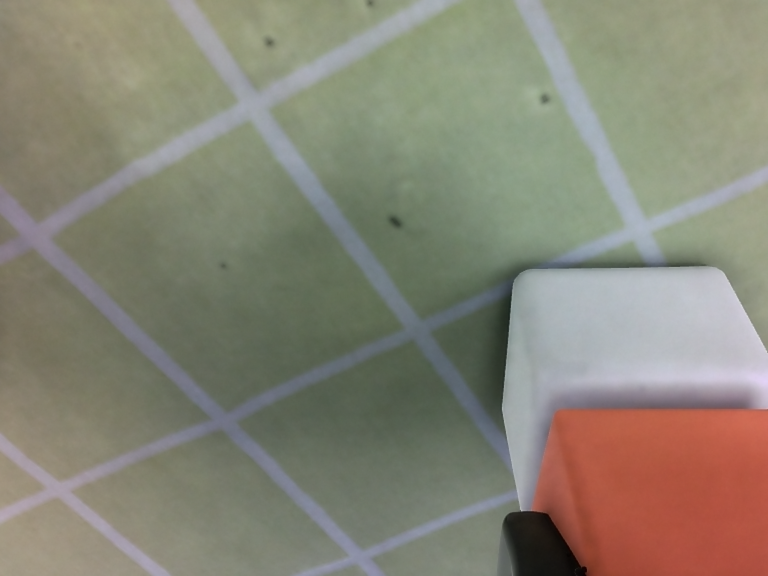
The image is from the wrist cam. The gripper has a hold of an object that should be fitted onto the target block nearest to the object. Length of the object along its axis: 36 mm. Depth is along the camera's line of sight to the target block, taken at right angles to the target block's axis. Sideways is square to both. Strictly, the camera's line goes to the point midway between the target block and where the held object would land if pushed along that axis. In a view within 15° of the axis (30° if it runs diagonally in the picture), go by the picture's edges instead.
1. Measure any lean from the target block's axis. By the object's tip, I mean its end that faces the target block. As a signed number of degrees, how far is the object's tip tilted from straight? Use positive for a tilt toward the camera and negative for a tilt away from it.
+4.5°
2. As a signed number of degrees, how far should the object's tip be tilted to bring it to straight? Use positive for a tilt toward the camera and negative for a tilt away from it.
-4.5°
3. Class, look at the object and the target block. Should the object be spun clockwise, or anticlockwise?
anticlockwise
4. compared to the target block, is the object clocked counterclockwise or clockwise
clockwise
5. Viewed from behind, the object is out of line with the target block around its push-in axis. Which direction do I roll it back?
Counterclockwise
